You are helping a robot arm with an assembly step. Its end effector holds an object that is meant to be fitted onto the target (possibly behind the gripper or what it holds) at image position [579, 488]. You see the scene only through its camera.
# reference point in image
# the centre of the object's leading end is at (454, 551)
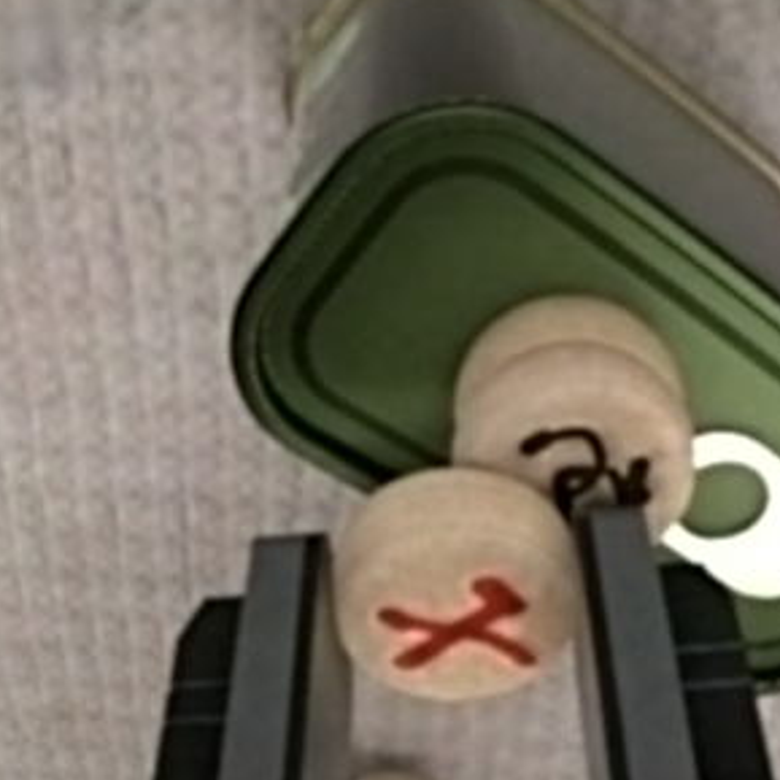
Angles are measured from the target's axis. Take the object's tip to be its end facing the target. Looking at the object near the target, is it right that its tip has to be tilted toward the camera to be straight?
No
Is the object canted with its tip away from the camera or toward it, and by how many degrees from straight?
Tip toward the camera, 5°
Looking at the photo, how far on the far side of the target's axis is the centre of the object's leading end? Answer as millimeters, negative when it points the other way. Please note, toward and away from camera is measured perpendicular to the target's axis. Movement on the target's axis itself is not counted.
+4.8
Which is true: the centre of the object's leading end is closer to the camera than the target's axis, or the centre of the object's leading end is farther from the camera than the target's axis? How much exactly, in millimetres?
4.8 mm farther
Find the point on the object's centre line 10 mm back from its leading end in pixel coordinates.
(457, 624)
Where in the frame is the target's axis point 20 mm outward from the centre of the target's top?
(604, 624)
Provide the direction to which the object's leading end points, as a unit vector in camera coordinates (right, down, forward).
[0.04, -0.75, 0.66]
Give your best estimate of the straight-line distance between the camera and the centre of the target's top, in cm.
13.0 cm
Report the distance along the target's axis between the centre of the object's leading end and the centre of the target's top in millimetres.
1.8 mm
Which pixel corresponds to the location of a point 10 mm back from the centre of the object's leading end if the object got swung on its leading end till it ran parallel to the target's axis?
(457, 618)
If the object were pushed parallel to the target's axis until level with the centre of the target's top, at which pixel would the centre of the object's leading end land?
(453, 540)
